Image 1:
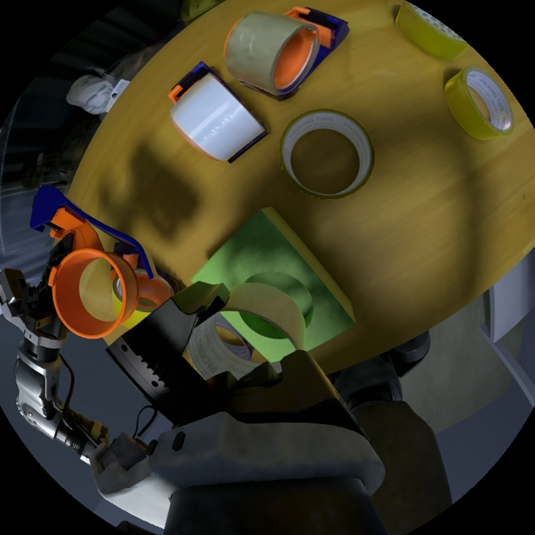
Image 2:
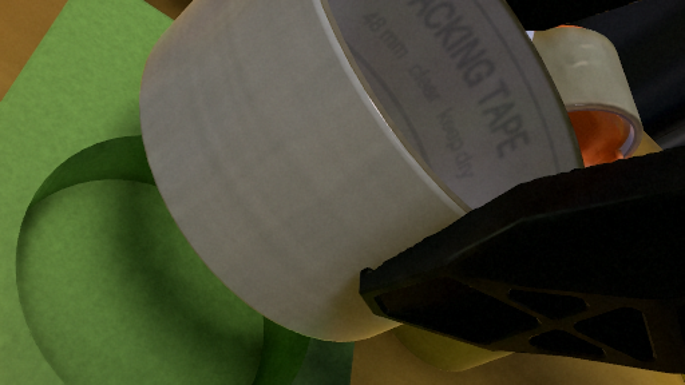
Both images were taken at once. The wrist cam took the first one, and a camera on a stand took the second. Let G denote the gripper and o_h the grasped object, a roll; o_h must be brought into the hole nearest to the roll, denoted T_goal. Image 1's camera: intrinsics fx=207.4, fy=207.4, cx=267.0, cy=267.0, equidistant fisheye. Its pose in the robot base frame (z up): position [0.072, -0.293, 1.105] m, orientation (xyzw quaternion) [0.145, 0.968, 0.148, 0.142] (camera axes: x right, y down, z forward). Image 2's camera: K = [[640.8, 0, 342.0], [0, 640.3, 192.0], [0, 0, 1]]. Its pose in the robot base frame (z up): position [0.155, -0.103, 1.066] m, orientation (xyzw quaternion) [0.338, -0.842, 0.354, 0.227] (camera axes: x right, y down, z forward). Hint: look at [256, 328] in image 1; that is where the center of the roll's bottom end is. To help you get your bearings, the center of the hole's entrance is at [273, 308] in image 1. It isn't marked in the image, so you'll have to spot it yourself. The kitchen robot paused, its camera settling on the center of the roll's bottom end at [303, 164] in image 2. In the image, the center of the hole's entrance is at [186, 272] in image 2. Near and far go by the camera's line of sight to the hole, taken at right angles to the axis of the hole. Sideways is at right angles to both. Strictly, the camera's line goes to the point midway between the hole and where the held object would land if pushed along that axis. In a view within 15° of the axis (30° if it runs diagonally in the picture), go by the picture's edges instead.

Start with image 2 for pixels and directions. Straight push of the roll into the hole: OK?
No. Swing the roll's tail end 3 degrees toward the top of the picture and 4 degrees nearer to the camera, pivoting on its leading end. Move the roll 2.6 mm toward the bottom of the picture and 8.5 mm nearer to the camera. Then slide it straight in.
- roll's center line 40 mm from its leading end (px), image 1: [242, 358]
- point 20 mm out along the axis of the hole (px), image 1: [269, 318]
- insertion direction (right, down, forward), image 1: [0.23, -0.33, 0.92]
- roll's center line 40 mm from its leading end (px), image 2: [445, 67]
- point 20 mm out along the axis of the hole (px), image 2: [224, 242]
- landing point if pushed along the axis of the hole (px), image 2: [201, 247]
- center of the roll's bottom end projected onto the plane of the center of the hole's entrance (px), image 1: [269, 301]
